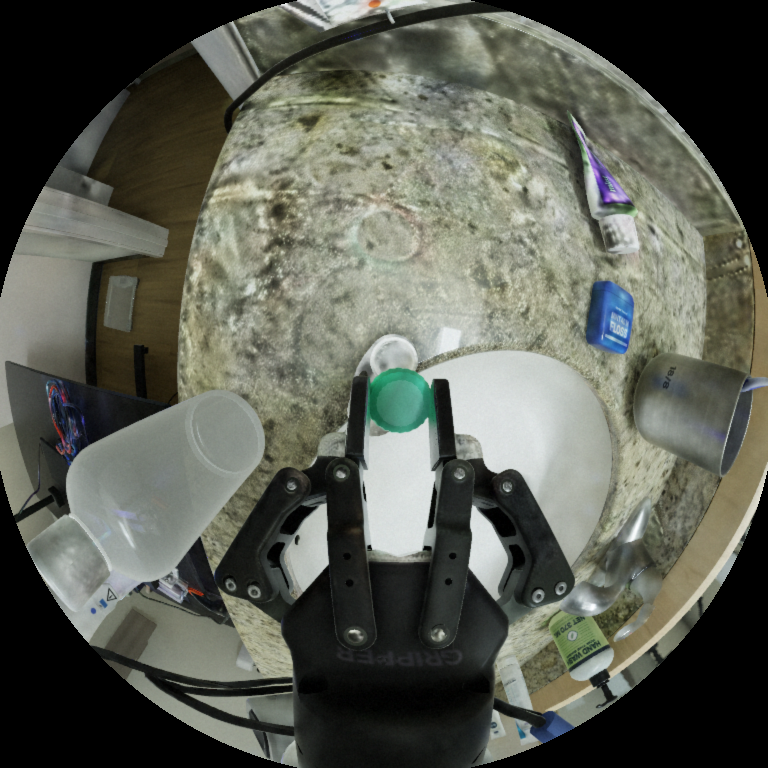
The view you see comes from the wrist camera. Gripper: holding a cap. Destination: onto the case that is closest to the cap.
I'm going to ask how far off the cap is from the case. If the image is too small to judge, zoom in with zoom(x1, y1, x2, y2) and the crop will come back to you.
zoom(300, 330, 480, 510)
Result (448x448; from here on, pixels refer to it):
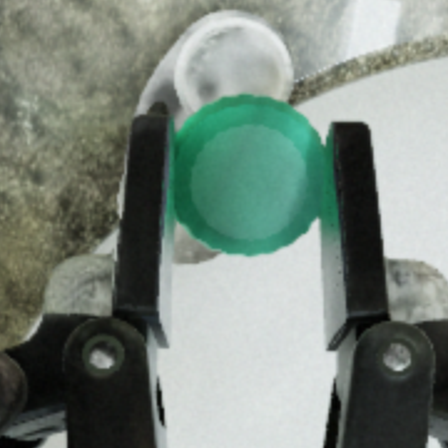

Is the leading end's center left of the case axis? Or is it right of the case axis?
Right

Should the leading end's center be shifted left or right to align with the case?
Left

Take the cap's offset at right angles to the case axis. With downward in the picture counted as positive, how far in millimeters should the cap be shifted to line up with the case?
-16 mm
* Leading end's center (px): (246, 172)
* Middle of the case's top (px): (233, 76)
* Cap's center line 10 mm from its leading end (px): (249, 183)
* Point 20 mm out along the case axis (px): (238, 88)
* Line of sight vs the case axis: 7 deg
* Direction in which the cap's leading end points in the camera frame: [0.00, -0.14, 0.99]
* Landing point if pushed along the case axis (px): (240, 147)
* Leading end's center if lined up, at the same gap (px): (239, 90)
